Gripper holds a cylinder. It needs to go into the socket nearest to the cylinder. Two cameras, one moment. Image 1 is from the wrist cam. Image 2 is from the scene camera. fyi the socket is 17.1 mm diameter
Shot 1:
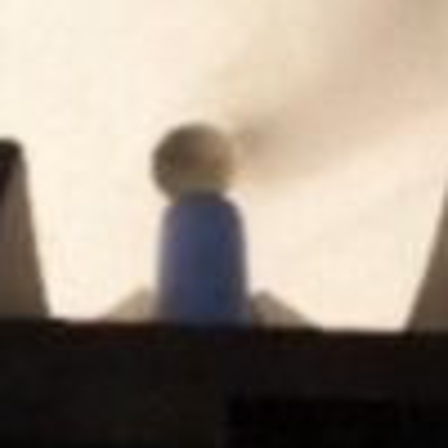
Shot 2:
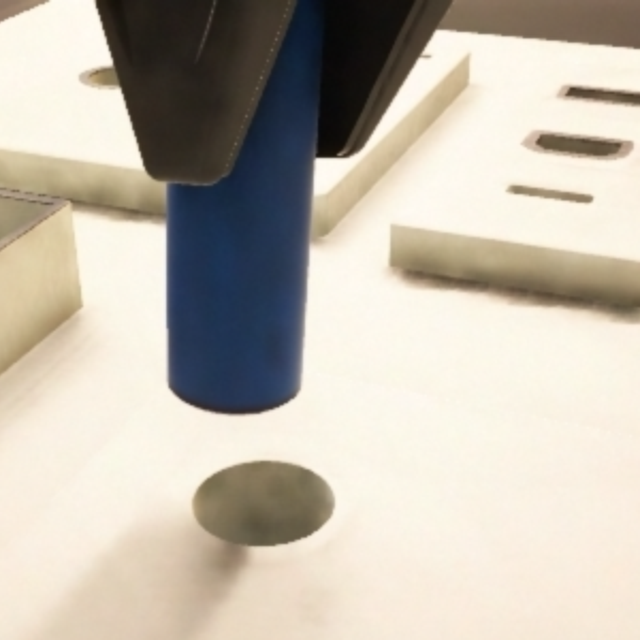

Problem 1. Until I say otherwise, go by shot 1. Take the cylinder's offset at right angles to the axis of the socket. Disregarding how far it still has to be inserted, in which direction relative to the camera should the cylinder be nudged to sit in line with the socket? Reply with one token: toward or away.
toward
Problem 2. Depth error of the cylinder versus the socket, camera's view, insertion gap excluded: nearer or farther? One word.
farther
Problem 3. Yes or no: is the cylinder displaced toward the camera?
No
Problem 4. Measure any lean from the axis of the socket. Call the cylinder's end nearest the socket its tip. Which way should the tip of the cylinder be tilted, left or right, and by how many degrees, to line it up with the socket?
Left, 4 degrees
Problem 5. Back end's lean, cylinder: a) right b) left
b
